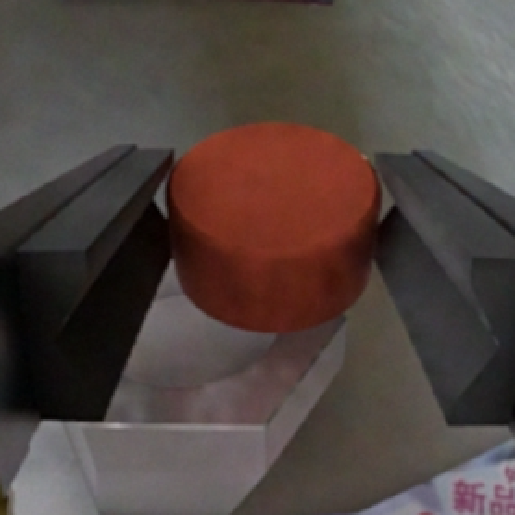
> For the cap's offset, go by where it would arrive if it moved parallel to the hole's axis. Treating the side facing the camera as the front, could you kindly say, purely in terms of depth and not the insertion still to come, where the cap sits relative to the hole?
In front of it
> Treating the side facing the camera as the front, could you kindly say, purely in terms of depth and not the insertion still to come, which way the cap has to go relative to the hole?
Toward the back
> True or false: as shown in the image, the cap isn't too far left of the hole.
True
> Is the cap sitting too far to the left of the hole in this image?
No
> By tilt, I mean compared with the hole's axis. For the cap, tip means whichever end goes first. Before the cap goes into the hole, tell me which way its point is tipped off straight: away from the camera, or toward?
Away
